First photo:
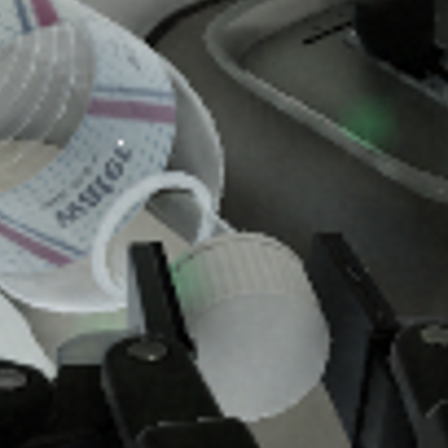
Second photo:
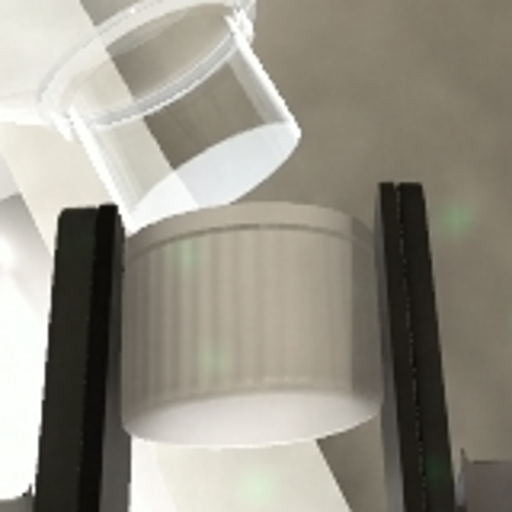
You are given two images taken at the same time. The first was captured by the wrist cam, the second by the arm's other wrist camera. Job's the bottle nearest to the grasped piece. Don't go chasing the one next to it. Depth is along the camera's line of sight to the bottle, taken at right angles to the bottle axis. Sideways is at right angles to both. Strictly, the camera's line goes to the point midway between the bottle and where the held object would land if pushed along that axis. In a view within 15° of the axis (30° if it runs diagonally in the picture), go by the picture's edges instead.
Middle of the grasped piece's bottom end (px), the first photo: (232, 299)
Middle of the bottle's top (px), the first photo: (205, 283)
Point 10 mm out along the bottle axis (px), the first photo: (237, 312)
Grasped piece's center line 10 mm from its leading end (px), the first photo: (242, 331)
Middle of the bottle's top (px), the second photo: (216, 180)
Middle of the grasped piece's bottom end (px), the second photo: (248, 249)
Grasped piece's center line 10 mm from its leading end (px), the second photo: (251, 341)
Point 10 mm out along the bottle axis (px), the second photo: (259, 255)
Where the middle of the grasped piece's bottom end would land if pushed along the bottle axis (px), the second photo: (207, 177)
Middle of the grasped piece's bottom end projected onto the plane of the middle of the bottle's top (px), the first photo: (201, 272)
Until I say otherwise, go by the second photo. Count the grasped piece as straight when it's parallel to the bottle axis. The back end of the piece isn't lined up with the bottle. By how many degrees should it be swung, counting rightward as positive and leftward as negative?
+26°
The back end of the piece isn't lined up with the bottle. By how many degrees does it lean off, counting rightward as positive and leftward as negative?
-26°
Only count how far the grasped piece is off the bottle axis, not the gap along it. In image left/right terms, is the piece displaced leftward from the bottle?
Yes
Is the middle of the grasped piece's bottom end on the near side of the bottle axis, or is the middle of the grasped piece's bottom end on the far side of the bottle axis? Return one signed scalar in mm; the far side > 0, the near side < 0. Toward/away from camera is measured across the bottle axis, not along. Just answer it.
-2.9
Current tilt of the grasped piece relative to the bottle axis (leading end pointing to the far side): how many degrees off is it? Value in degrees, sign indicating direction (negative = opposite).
8
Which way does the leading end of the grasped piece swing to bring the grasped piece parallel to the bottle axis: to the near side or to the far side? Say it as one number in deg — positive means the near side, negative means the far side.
8
